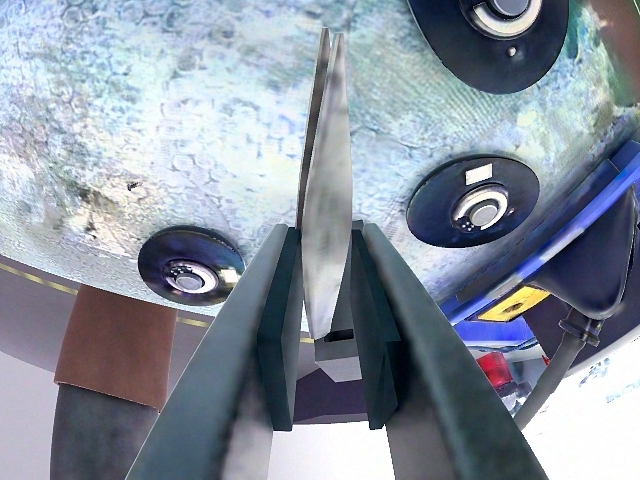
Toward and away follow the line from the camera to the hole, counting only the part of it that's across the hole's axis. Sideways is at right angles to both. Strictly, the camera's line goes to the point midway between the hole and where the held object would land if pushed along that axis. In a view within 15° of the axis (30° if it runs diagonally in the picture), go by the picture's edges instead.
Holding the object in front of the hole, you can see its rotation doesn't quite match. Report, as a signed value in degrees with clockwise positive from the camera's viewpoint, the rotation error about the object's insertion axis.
-20 degrees
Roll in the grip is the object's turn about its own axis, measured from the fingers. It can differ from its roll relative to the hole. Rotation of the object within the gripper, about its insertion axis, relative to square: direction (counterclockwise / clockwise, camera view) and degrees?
counterclockwise, 23°
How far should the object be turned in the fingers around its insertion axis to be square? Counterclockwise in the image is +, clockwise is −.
-23°
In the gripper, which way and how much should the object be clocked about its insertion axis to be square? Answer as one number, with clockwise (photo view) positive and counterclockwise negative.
23°
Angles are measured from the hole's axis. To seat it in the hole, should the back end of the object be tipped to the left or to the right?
left
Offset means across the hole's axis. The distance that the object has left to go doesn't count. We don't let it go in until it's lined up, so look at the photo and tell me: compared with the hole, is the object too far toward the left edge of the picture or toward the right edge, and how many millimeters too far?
Toward the left edge, 7.4 mm
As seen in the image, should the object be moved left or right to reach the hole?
Right
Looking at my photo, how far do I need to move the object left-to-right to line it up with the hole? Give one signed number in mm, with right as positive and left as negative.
+7.4 mm
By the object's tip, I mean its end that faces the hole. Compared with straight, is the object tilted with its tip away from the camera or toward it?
It's tilted with its tip away from the camera.
